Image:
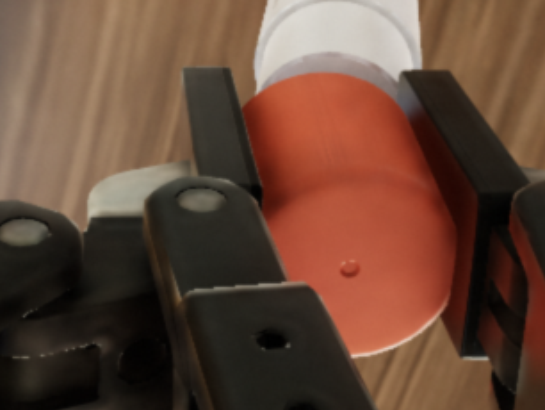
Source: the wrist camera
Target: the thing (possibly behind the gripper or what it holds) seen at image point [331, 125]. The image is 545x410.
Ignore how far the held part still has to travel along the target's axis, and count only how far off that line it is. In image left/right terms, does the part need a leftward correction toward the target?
No
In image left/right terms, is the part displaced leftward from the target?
Yes
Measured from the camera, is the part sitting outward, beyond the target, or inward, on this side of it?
Outward
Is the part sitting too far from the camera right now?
Yes
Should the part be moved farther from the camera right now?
No
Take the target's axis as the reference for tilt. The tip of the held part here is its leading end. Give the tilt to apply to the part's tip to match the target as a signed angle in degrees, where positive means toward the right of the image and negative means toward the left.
+11°
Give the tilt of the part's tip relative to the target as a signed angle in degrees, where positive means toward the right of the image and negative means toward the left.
-11°
